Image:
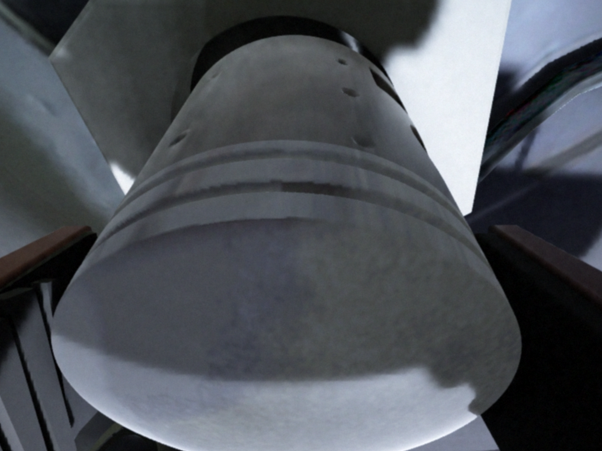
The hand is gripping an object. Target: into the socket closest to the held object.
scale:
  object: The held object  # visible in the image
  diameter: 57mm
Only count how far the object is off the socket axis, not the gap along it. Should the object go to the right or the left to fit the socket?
It should go to the left.

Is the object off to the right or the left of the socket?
It's off to the right.

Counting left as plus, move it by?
2.6 mm

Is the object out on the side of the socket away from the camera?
Yes

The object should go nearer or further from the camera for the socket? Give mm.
Nearer, 2.2 mm.

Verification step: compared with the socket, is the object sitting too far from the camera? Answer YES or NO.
YES
